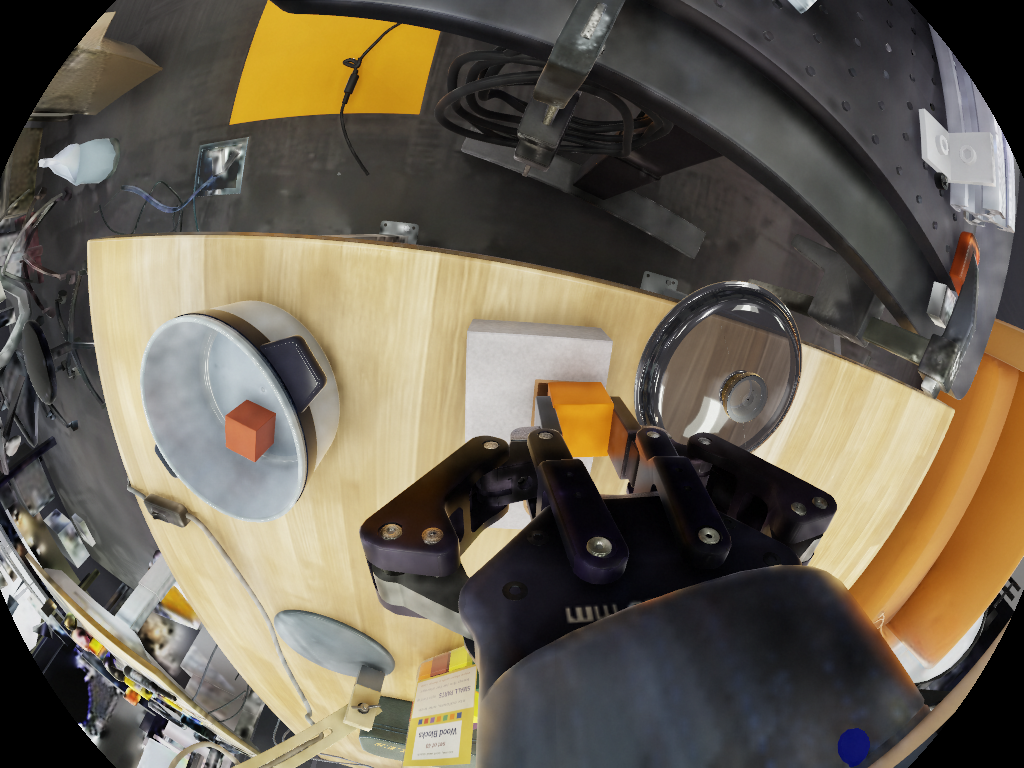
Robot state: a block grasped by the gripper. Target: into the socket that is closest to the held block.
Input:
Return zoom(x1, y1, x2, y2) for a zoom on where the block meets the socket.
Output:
zoom(510, 330, 650, 470)
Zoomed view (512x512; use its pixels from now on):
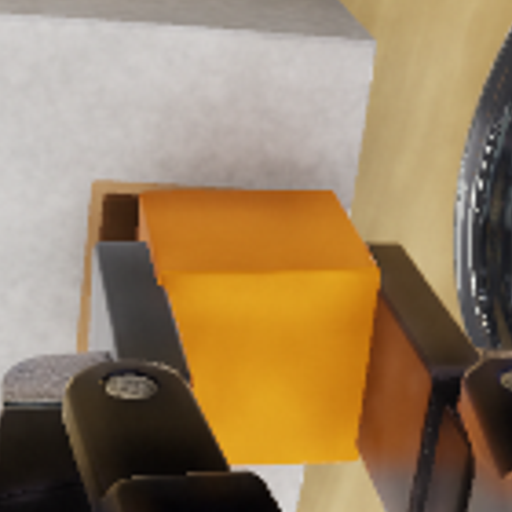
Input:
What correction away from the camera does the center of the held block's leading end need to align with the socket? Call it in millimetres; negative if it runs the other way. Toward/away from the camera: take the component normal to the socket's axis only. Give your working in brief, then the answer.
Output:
Leading end at (232, 280), socket at (194, 293)
Gap along the axis ≈ 1.2 mm
Pushed straight in, it lands at (231, 276)
Its miss has a component of 5.1 px toward the camera
Scale that way ≈ 6.63 px/mm
Offset = 5.1 / 6.63 = 0.8 mm
Answer: +0.8
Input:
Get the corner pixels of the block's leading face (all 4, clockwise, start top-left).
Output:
(139, 189), (334, 188), (318, 364), (133, 368)
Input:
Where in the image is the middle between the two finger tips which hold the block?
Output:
(245, 312)
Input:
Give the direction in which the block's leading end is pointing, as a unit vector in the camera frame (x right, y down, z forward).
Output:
[0.00, -0.37, 0.93]
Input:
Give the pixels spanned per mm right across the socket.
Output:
7.4
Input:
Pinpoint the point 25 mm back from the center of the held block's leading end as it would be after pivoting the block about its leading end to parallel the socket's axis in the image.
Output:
(262, 370)
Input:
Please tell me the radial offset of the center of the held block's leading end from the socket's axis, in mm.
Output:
5.4 mm
